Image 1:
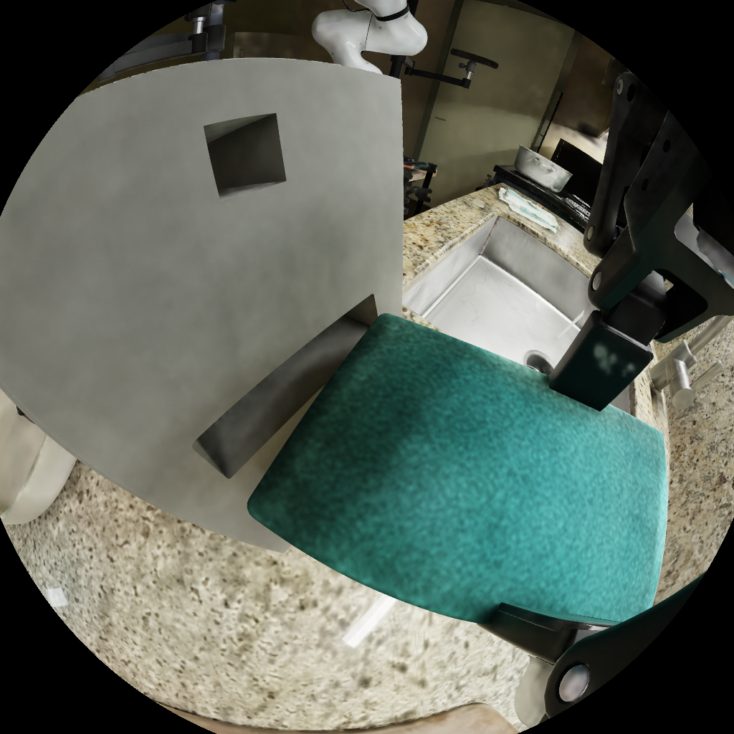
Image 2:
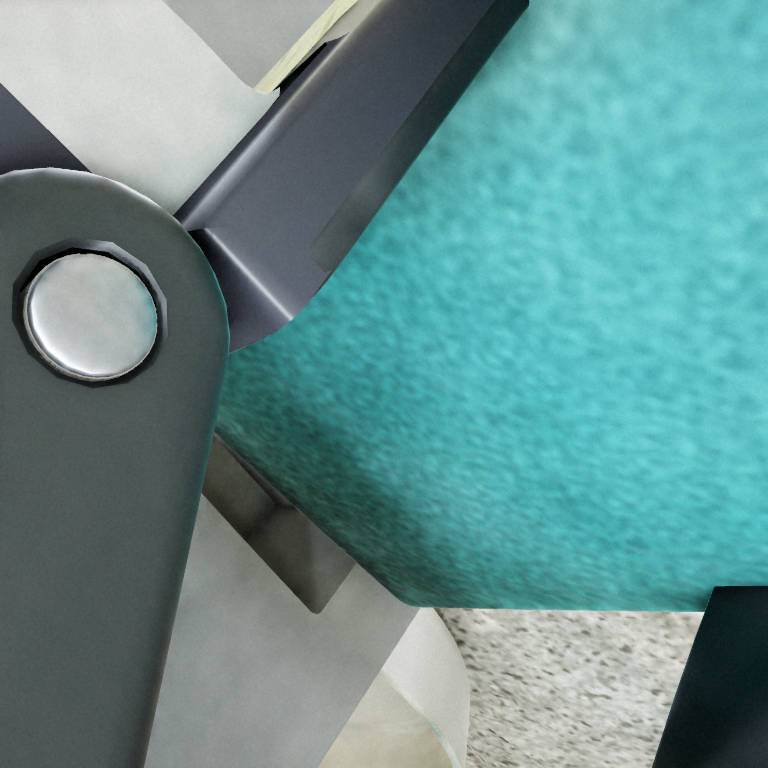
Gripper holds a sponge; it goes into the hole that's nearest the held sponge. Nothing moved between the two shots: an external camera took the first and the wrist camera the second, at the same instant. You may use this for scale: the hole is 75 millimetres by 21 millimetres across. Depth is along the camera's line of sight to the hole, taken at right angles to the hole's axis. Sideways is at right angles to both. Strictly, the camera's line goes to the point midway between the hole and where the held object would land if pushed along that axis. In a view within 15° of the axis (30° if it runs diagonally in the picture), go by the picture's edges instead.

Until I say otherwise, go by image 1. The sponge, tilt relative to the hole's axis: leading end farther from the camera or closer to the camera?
closer

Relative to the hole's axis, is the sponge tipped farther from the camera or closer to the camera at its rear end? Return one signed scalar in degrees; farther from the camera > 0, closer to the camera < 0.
+10

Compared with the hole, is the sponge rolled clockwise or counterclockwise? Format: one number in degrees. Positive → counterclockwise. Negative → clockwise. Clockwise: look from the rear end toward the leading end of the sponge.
+3

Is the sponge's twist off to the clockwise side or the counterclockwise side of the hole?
counterclockwise

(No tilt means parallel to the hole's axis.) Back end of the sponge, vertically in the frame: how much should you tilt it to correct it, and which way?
6°, down

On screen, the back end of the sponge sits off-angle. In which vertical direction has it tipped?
Up

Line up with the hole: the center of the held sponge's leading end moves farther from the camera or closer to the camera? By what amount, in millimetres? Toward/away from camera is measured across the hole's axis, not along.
closer, 2.7 mm

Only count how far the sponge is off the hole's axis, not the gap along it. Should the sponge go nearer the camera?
Yes

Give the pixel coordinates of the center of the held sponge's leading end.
(326, 403)

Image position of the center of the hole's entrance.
(306, 374)

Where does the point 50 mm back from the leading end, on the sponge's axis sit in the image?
(492, 475)

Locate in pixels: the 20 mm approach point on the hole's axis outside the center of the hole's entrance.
(360, 407)

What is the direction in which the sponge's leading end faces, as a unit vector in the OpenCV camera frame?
[-0.89, -0.37, 0.26]

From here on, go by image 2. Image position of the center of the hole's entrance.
(222, 427)

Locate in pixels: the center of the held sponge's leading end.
(280, 422)

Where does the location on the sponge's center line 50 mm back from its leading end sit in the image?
(509, 346)

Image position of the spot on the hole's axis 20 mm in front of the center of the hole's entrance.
(292, 432)

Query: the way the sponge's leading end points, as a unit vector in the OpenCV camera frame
[-0.60, 0.20, 0.78]

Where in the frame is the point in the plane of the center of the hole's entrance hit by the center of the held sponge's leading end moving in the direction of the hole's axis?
(248, 420)

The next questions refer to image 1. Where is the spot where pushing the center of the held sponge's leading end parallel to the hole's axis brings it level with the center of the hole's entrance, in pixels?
(303, 388)
